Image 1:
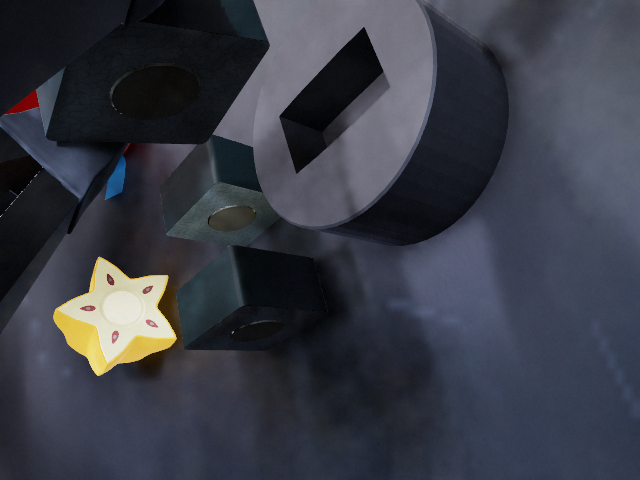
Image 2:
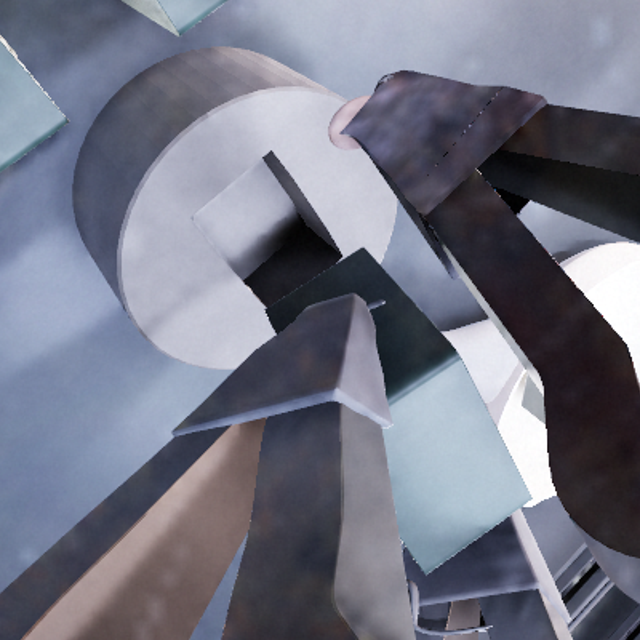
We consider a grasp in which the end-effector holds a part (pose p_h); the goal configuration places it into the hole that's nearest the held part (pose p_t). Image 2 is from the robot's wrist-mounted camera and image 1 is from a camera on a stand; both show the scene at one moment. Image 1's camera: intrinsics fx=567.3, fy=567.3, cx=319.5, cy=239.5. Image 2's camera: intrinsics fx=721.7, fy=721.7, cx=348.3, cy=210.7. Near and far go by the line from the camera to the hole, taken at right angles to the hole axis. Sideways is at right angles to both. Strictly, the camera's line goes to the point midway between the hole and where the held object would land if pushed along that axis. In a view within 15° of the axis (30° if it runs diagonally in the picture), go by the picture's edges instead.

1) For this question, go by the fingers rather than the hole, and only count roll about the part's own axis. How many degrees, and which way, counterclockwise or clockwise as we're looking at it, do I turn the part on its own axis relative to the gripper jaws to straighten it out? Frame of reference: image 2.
7 degrees counterclockwise

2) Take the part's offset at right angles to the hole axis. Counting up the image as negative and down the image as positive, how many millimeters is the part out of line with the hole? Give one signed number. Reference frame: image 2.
+4 mm

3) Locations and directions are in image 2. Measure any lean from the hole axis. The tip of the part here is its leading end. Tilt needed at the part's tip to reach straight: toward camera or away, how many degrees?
Toward, 12°

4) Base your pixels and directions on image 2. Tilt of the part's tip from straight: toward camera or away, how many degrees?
Away, 12°

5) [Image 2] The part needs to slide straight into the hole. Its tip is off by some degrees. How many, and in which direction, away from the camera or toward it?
12 degrees, away from the camera.

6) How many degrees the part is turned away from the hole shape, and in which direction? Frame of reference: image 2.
5° clockwise

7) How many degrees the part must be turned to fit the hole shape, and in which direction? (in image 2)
5° counterclockwise
